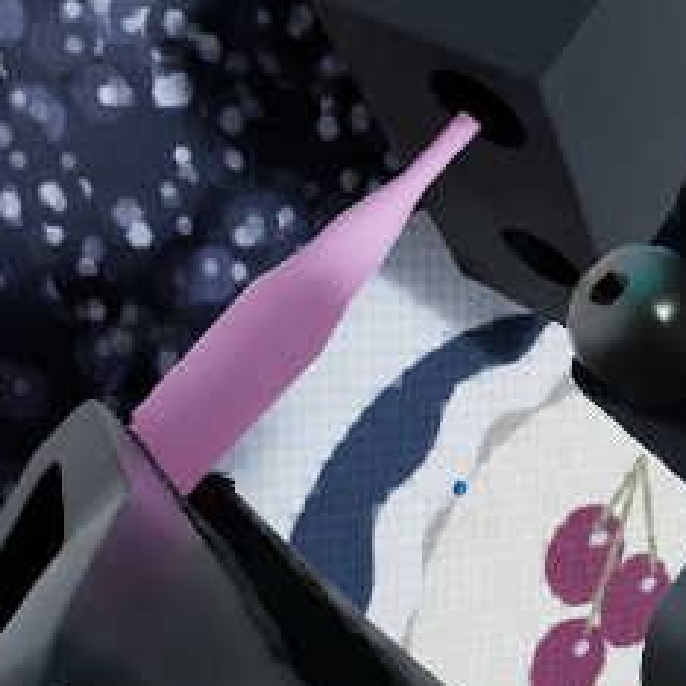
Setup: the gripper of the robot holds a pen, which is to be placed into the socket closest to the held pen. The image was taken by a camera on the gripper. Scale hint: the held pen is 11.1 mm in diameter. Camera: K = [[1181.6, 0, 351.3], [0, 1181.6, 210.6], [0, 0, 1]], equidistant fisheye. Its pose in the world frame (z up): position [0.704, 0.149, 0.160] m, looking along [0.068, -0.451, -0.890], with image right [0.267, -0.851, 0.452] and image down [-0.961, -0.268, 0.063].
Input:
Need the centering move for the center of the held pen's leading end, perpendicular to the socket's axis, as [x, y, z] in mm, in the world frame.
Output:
[0.0, 0.1, 0.0]
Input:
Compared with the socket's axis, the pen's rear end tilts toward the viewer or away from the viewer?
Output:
away
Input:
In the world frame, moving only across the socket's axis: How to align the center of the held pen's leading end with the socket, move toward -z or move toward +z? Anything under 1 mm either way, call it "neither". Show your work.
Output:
Move to the right ≈ -0.1 mm, along [-0.37, -0.83, 0.43]
Move away from the viewer ≈ 0.0 mm, along [-0.17, -0.39, -0.90]
z: -0.1 × 0.43 + 0.0 × -0.9 = 0.0 mm
=> neither
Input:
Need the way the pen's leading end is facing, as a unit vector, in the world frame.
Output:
[0.88, -0.34, 0.34]
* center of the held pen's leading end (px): (471, 118)
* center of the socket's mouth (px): (477, 109)
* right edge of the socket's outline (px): (525, 145)
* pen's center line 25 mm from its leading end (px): (319, 283)
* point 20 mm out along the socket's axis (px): (371, 250)
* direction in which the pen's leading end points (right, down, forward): [0.68, -0.73, -0.09]
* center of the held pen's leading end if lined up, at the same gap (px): (471, 118)
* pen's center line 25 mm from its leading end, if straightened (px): (337, 297)
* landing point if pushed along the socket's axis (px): (478, 110)
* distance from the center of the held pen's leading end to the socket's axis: 0.1 mm
